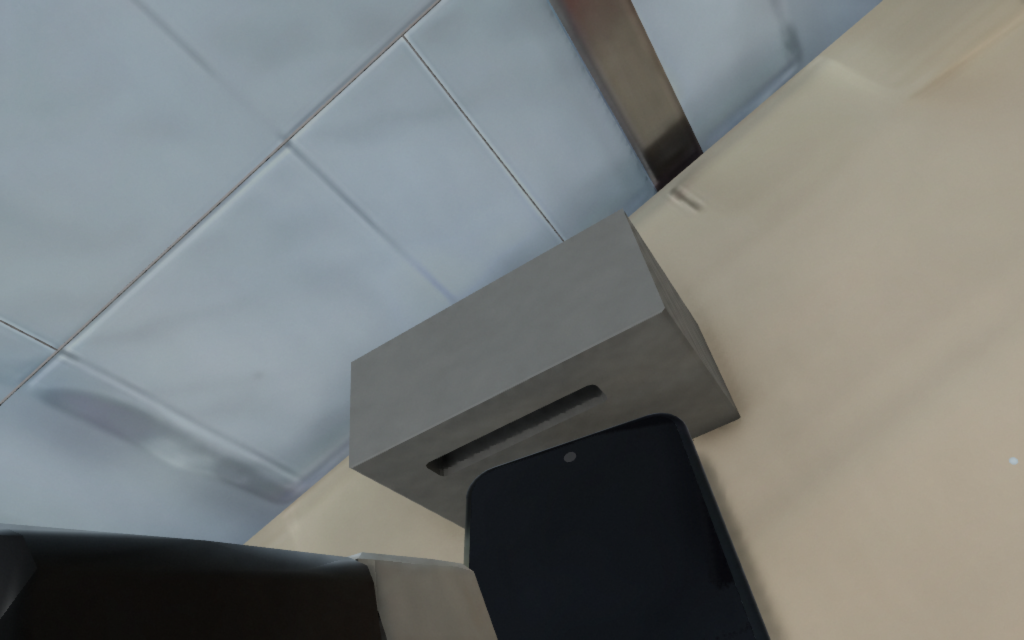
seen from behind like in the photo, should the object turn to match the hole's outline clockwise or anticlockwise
anticlockwise
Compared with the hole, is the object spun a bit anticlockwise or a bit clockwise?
clockwise
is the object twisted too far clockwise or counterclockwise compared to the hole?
clockwise
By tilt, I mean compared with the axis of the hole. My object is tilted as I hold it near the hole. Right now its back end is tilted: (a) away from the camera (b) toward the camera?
b
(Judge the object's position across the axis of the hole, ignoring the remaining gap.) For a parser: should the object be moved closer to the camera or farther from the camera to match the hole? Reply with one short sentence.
It should be moved farther from the camera.
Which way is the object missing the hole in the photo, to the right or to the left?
It's missing it to the right.
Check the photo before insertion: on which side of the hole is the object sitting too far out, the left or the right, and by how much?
The right, 20 mm
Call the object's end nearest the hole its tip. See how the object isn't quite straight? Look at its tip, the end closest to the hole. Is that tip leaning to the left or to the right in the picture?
Right
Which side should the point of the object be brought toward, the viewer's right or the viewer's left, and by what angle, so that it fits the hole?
The viewer's left, 4°
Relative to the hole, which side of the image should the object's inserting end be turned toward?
Left
